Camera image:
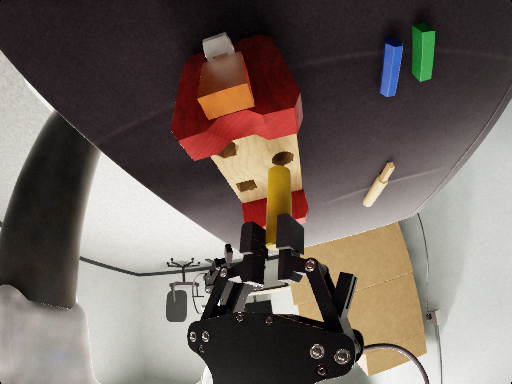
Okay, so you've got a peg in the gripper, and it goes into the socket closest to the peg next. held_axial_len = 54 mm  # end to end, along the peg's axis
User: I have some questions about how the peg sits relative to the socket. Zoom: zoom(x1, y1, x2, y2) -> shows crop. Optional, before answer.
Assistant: zoom(220, 130, 330, 240)
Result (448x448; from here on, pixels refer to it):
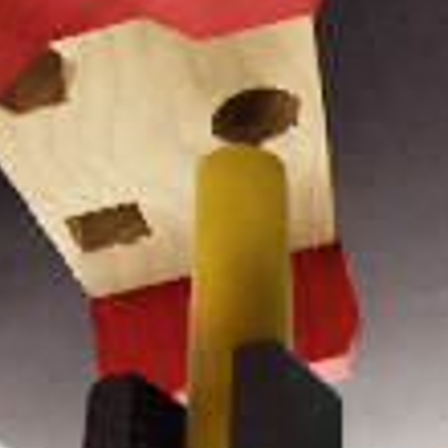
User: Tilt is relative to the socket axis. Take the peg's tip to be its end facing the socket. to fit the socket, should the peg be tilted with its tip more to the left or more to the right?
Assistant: left
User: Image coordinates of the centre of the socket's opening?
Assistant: (256, 117)
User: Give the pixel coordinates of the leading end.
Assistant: (240, 168)
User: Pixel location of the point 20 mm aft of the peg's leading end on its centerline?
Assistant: (241, 270)
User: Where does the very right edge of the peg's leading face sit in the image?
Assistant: (286, 164)
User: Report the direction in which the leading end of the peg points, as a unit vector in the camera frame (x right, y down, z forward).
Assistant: [0.05, -0.86, 0.52]
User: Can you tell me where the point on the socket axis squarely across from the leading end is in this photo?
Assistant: (268, 164)
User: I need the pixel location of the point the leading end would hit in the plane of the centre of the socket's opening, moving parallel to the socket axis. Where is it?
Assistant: (229, 121)
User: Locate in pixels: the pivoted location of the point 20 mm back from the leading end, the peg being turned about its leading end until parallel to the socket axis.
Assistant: (264, 272)
